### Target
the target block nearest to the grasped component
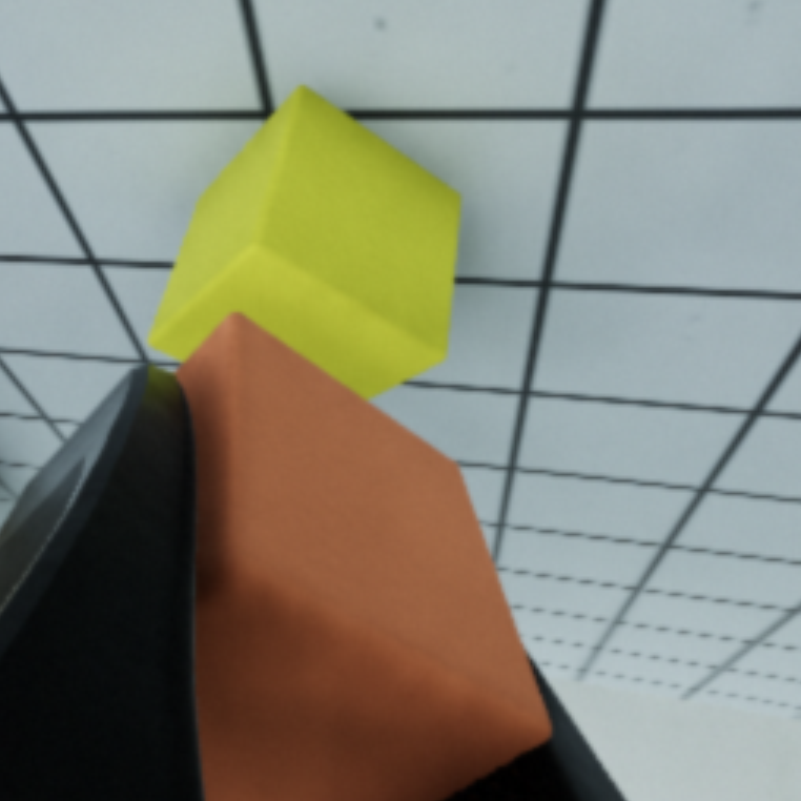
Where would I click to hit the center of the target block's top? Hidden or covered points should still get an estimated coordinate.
(287, 354)
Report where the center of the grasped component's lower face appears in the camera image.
(258, 478)
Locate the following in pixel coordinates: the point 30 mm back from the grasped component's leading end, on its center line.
(266, 723)
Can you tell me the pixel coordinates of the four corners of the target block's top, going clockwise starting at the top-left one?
(142, 346), (252, 245), (451, 362), (312, 431)
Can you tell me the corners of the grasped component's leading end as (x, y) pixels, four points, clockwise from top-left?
(234, 303), (461, 462), (277, 609), (56, 494)
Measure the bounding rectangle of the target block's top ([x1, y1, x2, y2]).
[142, 245, 451, 431]
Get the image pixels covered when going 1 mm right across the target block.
6.6
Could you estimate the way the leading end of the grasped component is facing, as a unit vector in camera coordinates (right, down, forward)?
[-0.04, -0.53, 0.85]
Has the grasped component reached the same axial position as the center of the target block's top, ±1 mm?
no
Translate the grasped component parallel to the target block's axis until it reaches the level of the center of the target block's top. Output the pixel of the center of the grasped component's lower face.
(299, 304)
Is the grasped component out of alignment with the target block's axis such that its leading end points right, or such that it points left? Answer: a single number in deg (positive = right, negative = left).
-10
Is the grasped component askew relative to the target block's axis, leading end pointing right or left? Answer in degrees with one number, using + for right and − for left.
-10
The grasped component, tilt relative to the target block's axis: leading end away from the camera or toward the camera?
away
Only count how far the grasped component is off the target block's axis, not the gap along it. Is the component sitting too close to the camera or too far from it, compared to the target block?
Too close
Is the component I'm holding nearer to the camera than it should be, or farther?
It's nearer than it should be.
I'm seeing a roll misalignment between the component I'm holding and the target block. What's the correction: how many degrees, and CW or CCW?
5° CCW
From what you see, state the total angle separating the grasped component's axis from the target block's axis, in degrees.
27°
